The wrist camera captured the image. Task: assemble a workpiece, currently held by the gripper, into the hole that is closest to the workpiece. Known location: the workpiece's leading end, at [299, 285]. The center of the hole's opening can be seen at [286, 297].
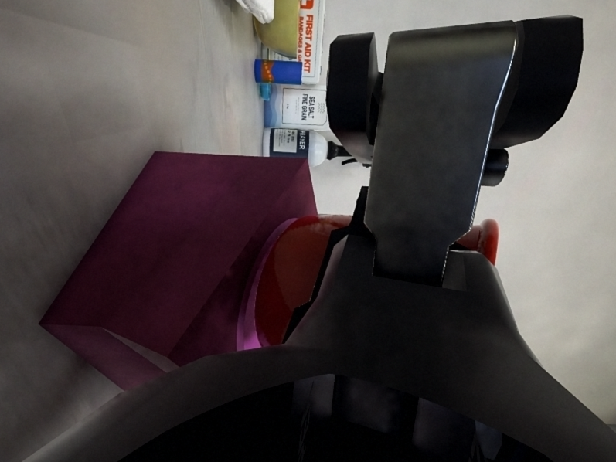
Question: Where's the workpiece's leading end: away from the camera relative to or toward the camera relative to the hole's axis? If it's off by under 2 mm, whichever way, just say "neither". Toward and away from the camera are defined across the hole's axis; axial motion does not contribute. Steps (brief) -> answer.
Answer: Leading end at [299, 285], hole at [286, 297]
Gap along the axis ≈ 9.1 mm
Pushed straight in, it lands at [284, 282]
Its miss has a component of 5.3 px toward the camera
Scale that way ≈ 0.71 px/mm
Offset = 5.3 / 0.71 = 7.5 mm
Answer: toward

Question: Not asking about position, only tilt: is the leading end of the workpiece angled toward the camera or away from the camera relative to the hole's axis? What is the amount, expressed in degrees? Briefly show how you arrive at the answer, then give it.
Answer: Leading end at [299, 285]
10 mm back along its center line: [314, 290]
If it were straight, that would be at [315, 289]
The difference has a component of 0.8 px toward the camera
At about 0.58 px/mm, that's 0.8 / 0.58 = 1.4 mm
Its tail end leans asin(1.4 / 10) = 8° that way, so its leading end points away from the camera
Answer: away, 8°

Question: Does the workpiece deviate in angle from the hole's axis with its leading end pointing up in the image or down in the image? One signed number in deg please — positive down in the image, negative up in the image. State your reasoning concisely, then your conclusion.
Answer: Leading end at [299, 285]
10 mm back along its center line: [314, 290]
If it were straight, that would be at [315, 289]
The difference has a component of 0.7 px down in the image
At about 1.89 px/mm, that's 0.7 / 1.89 = 0.4 mm
Its tail end leans asin(0.4 / 10) = 2° that way, so its leading end points up in the image
Answer: -2

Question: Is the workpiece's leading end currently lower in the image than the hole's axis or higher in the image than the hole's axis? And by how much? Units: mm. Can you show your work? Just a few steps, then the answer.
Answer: Leading end at [299, 285], hole at [286, 297]
Gap along the axis ≈ 9.1 mm
Pushed straight in, it lands at [284, 282]
Its miss has a component of 14.5 px up in the image
Scale that way ≈ 1.77 px/mm
Offset = 14.5 / 1.77 = 8.2 mm
Answer: higher, 8.2 mm
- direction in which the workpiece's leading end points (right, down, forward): [-0.84, -0.14, 0.52]
